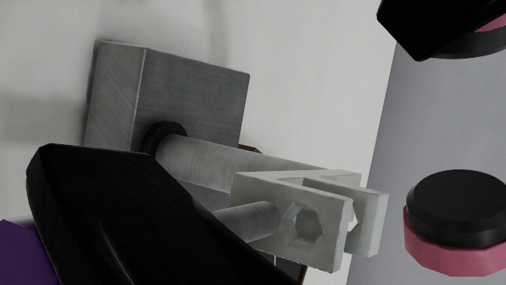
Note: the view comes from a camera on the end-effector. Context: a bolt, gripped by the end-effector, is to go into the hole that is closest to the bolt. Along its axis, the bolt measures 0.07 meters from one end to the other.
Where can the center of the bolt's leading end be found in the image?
(271, 216)

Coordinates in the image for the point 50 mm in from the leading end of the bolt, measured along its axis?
(119, 256)

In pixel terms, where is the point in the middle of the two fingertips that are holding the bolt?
(69, 224)

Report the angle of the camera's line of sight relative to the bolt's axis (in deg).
30°

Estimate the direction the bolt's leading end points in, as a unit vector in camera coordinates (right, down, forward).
[0.51, -0.02, 0.86]

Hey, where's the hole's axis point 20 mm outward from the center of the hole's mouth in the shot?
(261, 235)

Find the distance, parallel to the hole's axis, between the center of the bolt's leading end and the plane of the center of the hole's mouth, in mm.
10.4 mm

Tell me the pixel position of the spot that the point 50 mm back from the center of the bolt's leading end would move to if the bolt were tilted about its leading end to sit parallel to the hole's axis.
(123, 242)

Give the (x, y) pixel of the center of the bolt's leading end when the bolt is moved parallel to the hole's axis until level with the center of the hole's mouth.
(290, 213)

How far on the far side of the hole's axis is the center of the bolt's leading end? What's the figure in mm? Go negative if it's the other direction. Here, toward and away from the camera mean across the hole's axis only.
2.0

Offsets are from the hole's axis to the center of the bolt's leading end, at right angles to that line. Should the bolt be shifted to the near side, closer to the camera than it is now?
Yes

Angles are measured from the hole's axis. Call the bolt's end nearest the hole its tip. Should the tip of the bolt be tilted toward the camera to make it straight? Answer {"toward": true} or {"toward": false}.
{"toward": false}
